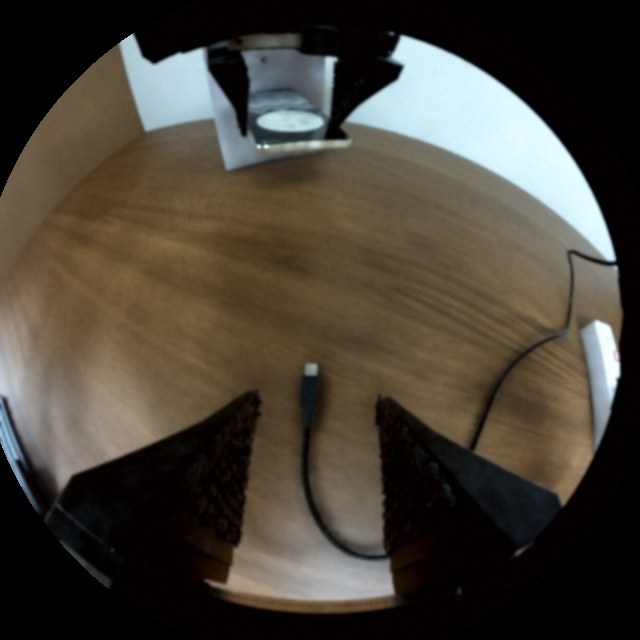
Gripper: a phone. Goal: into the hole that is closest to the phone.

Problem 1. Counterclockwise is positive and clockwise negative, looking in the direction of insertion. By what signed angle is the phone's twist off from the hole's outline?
-3°
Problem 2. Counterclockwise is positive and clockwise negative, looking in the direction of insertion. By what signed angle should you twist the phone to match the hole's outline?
+3°
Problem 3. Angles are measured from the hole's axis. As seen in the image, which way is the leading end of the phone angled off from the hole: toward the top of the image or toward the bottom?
top
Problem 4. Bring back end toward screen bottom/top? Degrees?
Toward screen top, 6°
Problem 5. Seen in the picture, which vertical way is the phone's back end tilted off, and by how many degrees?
Down, 6°
